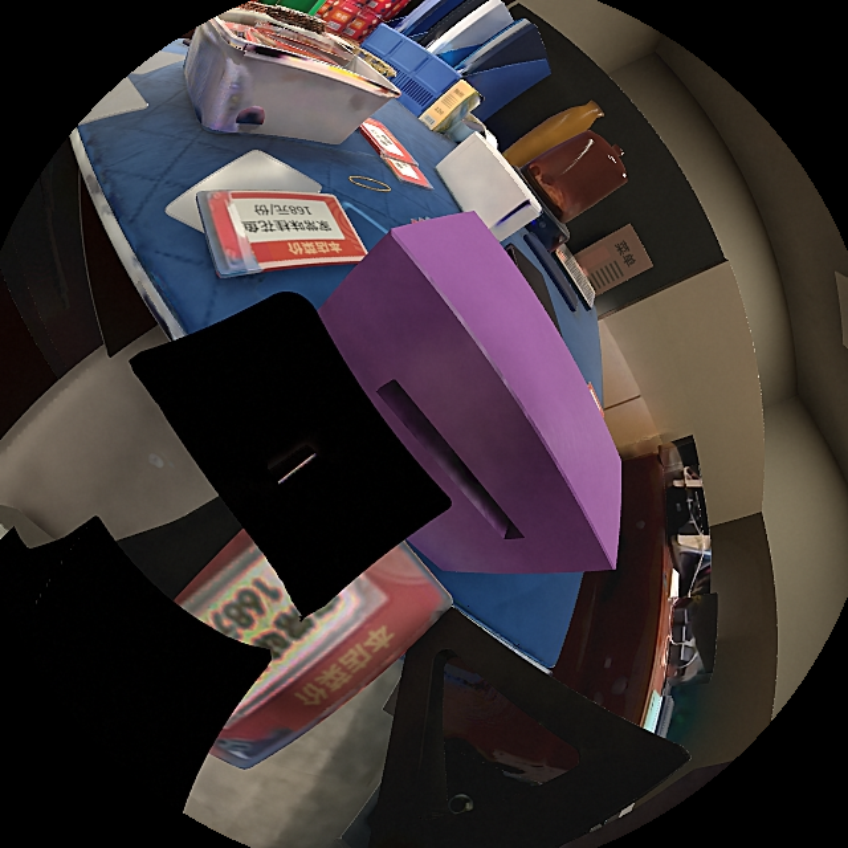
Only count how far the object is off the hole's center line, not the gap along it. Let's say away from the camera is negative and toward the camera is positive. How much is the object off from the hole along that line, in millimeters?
-7.0 mm
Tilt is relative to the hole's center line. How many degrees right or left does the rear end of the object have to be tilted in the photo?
16.6° right.
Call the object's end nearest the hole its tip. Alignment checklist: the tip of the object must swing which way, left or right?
left
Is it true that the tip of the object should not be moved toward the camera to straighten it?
Yes
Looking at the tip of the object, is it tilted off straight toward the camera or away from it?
Toward
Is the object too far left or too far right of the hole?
left
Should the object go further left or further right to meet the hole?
right
